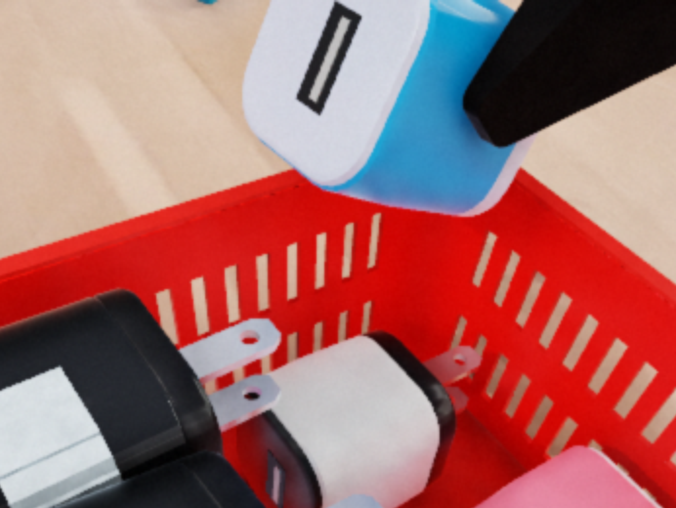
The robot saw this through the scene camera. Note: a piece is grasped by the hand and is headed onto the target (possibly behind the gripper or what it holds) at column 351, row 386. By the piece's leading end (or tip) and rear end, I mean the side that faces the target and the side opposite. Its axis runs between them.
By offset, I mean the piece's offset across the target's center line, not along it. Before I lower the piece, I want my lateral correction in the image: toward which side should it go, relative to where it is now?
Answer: The right.
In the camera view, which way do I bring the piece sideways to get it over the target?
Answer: To the right
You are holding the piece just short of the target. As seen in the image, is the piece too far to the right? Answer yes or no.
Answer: No
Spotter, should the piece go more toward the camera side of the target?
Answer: Yes
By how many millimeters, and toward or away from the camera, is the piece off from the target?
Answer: 10.2 mm away from the camera.
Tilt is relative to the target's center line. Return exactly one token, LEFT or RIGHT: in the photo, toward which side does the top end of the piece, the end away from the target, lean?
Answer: RIGHT
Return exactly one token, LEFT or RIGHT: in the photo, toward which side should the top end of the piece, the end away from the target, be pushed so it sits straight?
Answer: LEFT
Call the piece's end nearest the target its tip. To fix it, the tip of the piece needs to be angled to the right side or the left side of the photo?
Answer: It needs to be angled to the right side.
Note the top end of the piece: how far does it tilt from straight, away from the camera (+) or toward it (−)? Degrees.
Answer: 22.7°
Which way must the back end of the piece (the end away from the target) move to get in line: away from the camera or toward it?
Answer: Toward it
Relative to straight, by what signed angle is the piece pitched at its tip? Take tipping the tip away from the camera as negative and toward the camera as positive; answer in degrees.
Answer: +22.7°
